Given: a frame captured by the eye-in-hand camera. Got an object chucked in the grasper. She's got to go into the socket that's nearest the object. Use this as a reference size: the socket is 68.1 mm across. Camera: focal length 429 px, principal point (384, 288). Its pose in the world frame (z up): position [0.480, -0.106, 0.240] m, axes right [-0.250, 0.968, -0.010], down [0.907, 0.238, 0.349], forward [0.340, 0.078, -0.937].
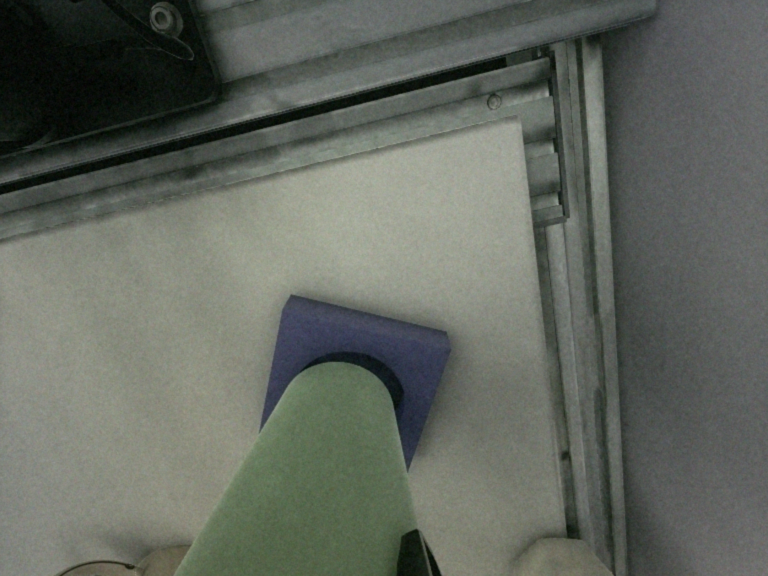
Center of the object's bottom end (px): (338, 408)
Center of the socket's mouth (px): (347, 401)
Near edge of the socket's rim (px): (356, 352)
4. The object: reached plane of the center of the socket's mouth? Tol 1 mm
No
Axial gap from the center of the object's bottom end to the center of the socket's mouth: 17.8 mm
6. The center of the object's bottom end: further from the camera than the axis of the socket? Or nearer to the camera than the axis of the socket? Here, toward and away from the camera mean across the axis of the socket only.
Nearer
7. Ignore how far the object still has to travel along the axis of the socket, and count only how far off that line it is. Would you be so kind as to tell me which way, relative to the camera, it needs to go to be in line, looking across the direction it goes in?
Away from the camera
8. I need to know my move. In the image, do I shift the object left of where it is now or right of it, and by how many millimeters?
Right of it, 4.8 mm
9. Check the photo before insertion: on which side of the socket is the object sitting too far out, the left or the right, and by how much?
The left, 4.8 mm
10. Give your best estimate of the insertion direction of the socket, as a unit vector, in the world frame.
[0.00, 0.00, -1.00]
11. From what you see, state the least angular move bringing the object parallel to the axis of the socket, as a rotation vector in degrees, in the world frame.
[0, 0, 0]
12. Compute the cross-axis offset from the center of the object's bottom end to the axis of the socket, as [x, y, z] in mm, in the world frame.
[7.1, 5.4, 0.0]
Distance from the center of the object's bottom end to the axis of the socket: 8.9 mm
